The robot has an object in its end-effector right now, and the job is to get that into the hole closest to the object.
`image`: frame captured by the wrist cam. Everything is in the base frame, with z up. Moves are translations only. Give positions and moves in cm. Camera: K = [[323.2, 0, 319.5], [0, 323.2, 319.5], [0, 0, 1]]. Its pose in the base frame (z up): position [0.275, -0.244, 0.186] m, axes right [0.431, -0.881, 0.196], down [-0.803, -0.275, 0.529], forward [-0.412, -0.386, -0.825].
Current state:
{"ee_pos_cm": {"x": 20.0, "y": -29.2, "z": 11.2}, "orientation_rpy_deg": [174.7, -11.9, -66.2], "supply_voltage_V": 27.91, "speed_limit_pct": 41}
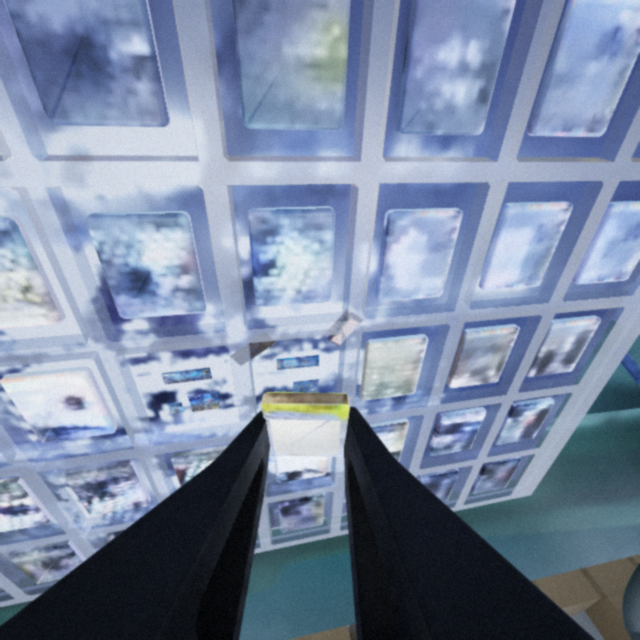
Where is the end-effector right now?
{"x": 20.0, "y": -29.2, "z": 11.2}
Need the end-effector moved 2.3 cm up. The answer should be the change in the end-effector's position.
{"x": 0.0, "y": 0.0, "z": 2.3}
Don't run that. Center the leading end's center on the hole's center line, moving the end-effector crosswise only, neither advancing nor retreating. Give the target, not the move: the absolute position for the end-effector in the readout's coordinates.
{"x": 19.5, "y": -29.4, "z": 11.2}
